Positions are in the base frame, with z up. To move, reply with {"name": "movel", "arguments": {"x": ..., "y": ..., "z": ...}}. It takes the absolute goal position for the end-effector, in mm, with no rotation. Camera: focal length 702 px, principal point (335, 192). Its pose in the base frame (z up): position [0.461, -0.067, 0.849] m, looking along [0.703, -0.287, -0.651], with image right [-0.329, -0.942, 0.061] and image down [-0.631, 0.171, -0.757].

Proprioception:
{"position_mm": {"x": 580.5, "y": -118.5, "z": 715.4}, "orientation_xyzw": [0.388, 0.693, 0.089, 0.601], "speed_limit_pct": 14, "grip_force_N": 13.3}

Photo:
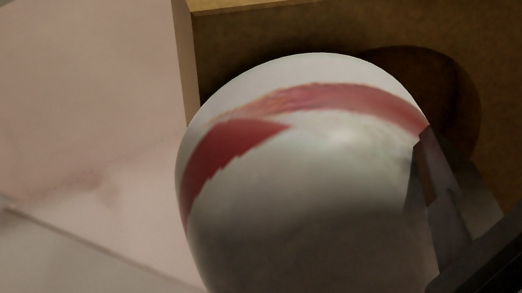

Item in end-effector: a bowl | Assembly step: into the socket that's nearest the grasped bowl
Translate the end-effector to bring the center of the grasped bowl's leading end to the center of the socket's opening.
{"name": "movel", "arguments": {"x": 589.0, "y": -146.2, "z": 709.1}}
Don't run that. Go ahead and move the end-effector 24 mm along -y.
{"name": "movel", "arguments": {"x": 580.5, "y": -142.5, "z": 715.4}}
